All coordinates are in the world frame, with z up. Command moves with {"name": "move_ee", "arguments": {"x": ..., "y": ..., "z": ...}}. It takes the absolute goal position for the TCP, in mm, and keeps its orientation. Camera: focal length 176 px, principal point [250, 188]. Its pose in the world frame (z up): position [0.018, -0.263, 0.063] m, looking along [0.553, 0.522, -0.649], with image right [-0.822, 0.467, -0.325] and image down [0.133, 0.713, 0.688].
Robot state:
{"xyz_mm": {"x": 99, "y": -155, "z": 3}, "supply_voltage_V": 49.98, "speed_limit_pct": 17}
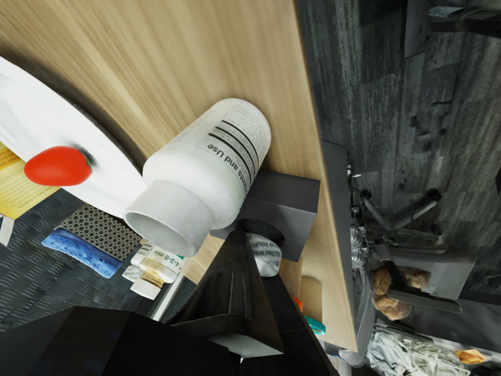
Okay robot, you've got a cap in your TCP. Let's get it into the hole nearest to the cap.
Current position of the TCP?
{"x": 99, "y": -155, "z": 3}

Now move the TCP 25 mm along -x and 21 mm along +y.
{"name": "move_ee", "arguments": {"x": 74, "y": -134, "z": 3}}

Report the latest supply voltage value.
49.98 V
